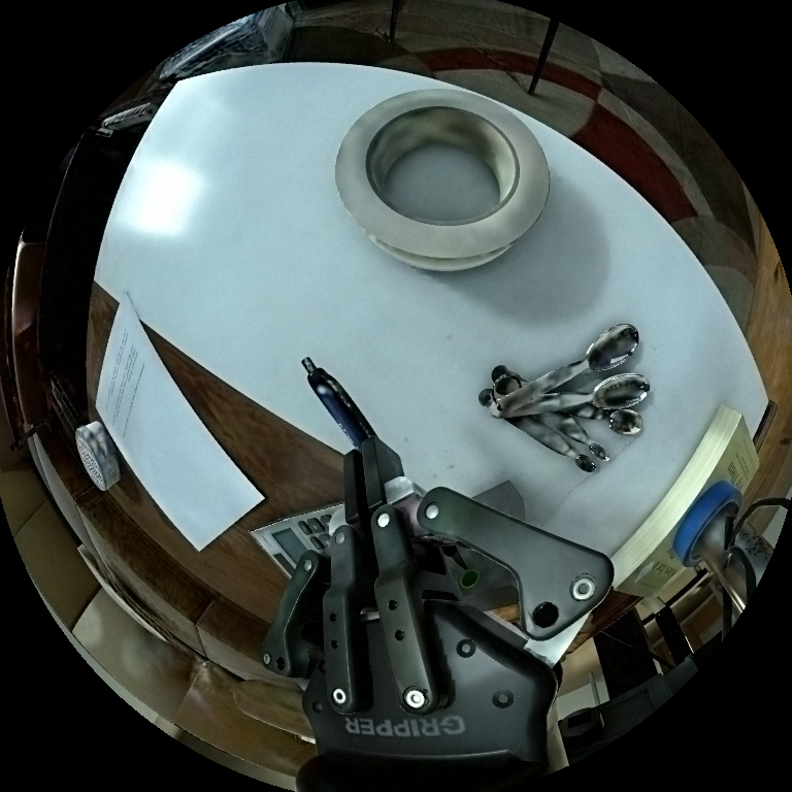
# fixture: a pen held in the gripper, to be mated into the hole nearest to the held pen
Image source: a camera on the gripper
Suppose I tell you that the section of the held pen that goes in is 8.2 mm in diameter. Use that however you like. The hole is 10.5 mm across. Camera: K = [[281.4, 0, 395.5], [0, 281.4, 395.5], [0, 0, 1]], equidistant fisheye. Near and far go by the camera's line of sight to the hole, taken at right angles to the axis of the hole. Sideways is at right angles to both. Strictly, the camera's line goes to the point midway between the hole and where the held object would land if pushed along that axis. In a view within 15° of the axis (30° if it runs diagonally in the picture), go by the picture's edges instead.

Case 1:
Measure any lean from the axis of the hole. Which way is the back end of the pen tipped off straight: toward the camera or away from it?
The back end is tipped away from the camera.

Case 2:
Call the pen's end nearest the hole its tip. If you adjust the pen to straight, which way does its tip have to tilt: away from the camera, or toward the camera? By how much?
Away from the camera, 3 degrees

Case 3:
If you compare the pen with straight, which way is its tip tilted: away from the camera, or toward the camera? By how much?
Toward the camera, 3 degrees

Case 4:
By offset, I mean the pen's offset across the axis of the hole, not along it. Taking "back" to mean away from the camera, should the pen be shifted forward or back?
forward

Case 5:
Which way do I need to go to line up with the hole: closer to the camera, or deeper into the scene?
Closer to the camera.

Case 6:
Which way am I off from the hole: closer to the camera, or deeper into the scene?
Deeper into the scene.

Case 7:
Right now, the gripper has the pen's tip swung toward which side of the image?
Left
